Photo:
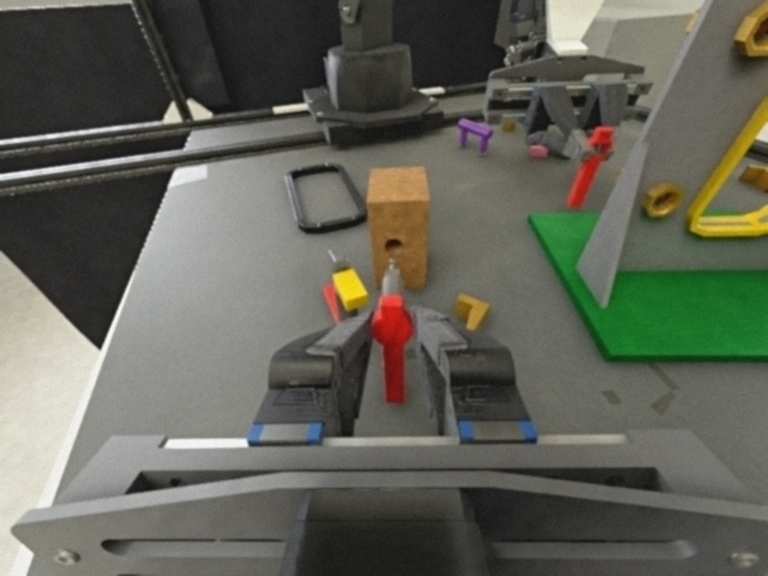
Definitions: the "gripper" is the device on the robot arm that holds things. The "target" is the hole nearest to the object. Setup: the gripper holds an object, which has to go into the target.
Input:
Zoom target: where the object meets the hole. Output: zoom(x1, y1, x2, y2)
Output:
zoom(330, 210, 460, 340)
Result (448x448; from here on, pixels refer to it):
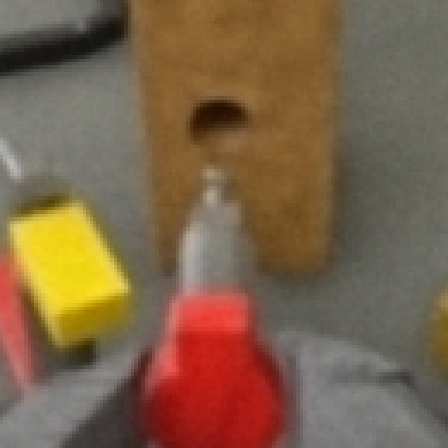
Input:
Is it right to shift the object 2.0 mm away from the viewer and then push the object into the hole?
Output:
Not yet. That move goes the wrong way. Tilt the object's tail end 12° away from the viewer, pivoting on its leading end. Move the object 2.0 mm toward the viewer. Then slide it straight in.
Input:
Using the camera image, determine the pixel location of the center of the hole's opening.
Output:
x=220, y=126
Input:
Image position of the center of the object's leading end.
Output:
x=217, y=185
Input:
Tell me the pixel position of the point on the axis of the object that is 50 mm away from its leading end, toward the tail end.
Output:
x=215, y=326
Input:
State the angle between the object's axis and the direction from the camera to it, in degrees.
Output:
27°
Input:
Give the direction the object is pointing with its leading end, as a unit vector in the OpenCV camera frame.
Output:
[0.03, -0.52, 0.85]
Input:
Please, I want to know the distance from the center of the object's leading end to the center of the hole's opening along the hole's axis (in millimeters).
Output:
17.2 mm
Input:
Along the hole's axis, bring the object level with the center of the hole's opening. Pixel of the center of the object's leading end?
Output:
x=217, y=134
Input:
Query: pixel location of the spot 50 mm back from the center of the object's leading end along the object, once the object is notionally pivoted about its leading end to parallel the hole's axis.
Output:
x=217, y=374
